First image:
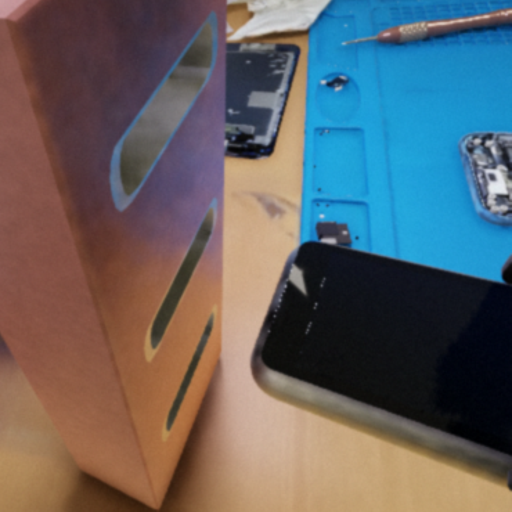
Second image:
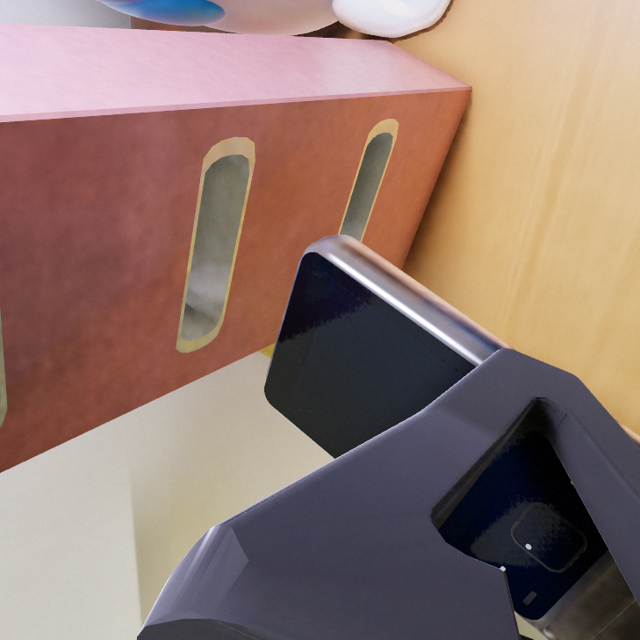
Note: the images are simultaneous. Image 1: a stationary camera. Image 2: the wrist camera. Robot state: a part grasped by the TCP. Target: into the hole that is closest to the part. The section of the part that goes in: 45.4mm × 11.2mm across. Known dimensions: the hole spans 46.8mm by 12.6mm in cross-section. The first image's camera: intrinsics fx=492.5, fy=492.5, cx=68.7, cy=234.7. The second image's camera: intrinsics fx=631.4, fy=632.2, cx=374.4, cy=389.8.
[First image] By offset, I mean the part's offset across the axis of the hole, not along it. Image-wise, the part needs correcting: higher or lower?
Higher

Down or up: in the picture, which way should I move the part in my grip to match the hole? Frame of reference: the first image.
up
